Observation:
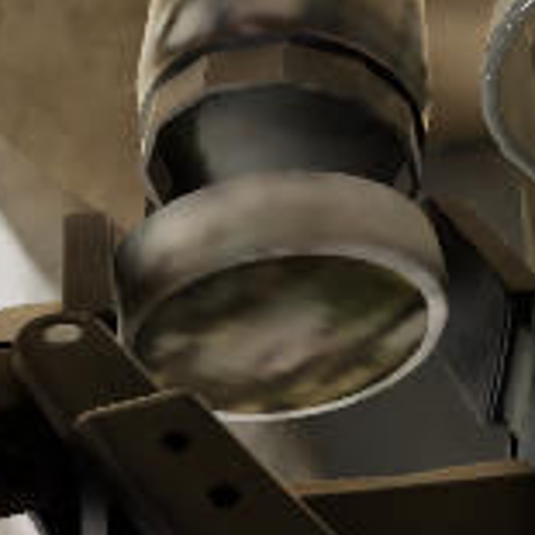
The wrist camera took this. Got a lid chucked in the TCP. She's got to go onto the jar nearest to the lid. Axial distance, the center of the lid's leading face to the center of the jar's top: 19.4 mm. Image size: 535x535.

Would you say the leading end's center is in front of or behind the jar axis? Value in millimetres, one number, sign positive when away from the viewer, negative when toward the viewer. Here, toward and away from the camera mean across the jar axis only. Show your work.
Leading end at [272, 280], jar at [278, 179]
Gap along the axis ≈ 19.4 mm
Pushed straight on, it lands at [280, 187]
Its miss has a component of 7.1 px away from the viewer
Scale that way ≈ 3.77 px/mm
Offset = 7.1 / 3.77 = 1.9 mm
Answer: 1.9

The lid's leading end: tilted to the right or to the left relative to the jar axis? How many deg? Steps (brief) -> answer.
Leading end at [272, 280]
10 mm back along its center line: [280, 333]
If it were straight, that would be at [267, 333]
The difference has a component of 12.2 px to the right
At about 6.44 px/mm, that's 12.2 / 6.44 = 1.9 mm
Its tail end leans asin(1.9 / 10) = 11° that way, so its leading end points to the left
Answer: Left, 11°
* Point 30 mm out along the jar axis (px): [265, 329]
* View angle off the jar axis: 50°
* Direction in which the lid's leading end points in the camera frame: [0.01, -0.73, 0.68]
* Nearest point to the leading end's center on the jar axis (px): [270, 273]
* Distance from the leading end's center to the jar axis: 2.0 mm
